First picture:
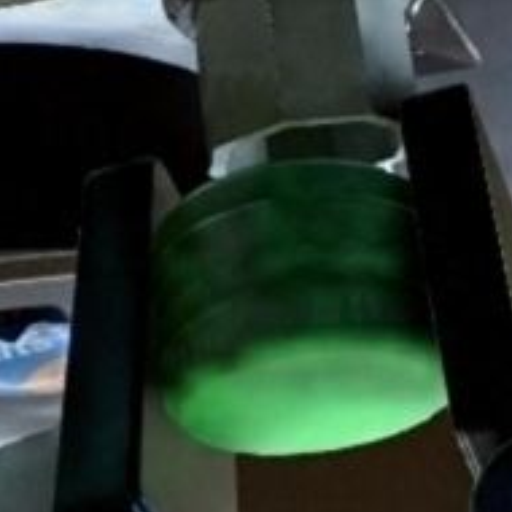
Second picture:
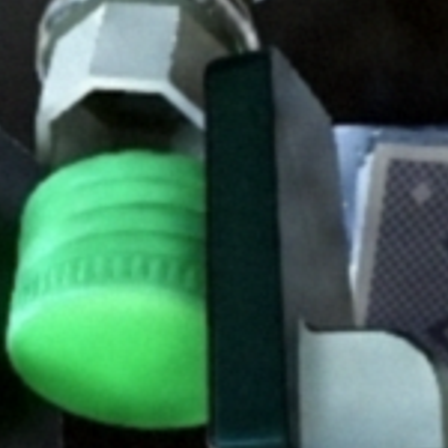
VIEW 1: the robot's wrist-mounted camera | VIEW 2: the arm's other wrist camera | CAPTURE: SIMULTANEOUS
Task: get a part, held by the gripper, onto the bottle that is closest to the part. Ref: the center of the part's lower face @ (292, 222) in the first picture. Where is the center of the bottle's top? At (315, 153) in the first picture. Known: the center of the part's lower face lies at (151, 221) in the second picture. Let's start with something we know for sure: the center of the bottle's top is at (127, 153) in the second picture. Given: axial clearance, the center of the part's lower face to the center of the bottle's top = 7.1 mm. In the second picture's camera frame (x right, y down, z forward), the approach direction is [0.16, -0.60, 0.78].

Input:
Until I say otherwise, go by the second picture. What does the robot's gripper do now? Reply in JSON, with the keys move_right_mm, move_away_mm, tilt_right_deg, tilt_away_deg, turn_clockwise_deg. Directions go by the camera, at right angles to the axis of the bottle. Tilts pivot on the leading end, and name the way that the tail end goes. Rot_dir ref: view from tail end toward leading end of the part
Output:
{"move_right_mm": -3.7, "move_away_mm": -2.3, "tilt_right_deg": -3, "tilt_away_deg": -12, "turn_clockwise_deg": 0}
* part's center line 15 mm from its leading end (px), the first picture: (313, 381)
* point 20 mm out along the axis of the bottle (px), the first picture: (345, 368)
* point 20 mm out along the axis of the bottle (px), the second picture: (101, 287)
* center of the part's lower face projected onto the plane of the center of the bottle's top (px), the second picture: (158, 176)
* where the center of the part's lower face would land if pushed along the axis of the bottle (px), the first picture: (282, 147)
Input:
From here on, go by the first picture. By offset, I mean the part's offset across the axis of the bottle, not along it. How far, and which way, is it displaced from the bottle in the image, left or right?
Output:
2.9 mm left
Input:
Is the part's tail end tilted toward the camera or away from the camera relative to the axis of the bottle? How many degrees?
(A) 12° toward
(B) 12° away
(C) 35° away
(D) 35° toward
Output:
A
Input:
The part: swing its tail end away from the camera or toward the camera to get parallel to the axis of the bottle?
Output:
away
